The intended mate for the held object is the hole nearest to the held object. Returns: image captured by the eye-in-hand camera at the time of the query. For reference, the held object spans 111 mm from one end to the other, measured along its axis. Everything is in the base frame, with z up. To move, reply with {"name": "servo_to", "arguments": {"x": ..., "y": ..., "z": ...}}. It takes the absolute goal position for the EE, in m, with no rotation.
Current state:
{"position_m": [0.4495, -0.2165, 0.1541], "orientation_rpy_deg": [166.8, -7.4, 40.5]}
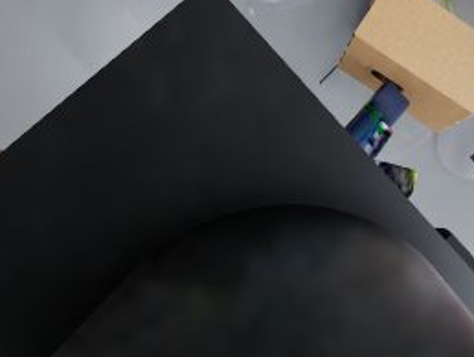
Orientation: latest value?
[166.8, -7.4, 40.5]
